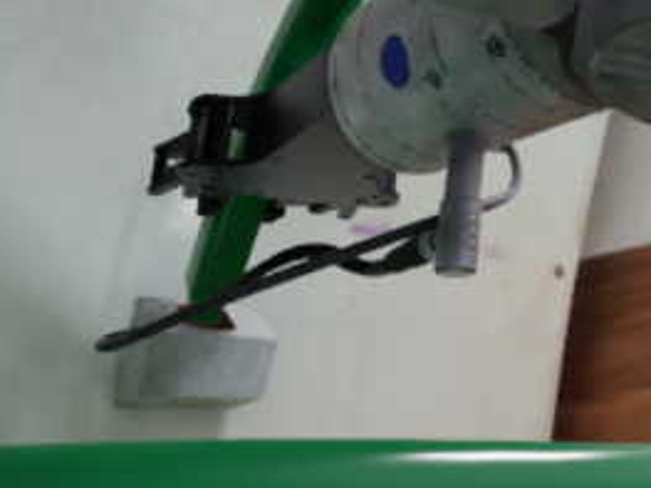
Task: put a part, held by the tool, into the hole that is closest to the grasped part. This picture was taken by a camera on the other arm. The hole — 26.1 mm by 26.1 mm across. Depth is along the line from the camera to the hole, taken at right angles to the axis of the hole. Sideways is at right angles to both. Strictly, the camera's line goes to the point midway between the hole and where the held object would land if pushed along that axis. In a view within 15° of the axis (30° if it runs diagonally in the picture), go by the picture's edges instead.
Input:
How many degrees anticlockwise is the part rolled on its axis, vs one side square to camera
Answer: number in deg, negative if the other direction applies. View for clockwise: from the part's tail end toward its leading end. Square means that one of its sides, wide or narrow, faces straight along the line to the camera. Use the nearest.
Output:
19

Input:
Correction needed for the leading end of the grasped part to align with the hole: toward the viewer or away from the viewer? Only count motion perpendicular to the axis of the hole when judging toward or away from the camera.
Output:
away

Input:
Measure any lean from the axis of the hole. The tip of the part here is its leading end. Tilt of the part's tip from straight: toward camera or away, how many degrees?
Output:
Away, 14°

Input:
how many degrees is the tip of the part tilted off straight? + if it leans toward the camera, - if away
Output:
-14°
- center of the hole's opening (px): [205, 317]
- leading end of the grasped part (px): [202, 314]
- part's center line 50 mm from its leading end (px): [233, 215]
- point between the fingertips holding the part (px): [237, 197]
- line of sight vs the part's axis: 57°
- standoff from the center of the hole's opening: 5.2 mm
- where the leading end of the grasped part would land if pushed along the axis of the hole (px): [199, 324]
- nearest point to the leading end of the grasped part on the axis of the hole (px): [208, 306]
